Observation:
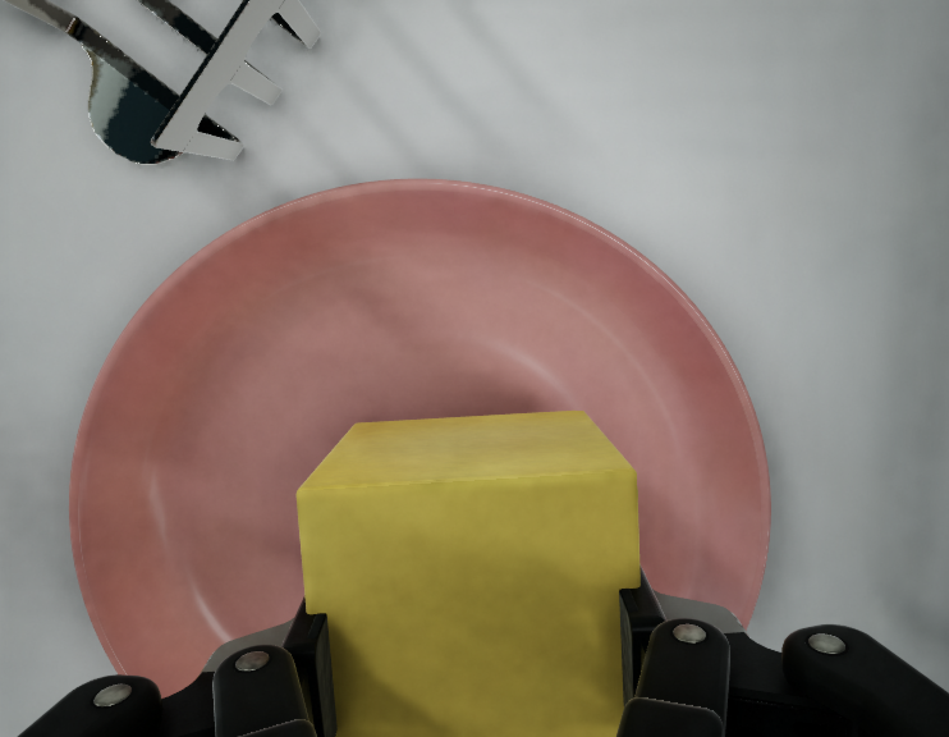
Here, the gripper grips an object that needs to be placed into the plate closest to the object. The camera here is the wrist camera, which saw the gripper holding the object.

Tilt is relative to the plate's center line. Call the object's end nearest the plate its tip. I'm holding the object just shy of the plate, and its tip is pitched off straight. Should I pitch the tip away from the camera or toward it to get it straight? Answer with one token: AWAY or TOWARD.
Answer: TOWARD
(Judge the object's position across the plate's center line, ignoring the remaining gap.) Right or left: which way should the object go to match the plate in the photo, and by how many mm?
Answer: Left, 13.5 mm
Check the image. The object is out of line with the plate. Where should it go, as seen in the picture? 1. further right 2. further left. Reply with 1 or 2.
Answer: 2
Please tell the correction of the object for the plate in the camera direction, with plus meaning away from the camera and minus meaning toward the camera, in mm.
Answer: +10.3 mm
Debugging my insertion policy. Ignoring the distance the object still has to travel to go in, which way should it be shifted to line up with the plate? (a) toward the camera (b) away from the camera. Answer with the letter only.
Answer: b
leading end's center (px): (475, 526)
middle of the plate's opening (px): (425, 539)
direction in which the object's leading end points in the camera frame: [-0.02, -0.11, 0.99]
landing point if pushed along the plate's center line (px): (475, 507)
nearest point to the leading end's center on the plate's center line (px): (422, 560)
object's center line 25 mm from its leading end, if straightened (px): (476, 571)
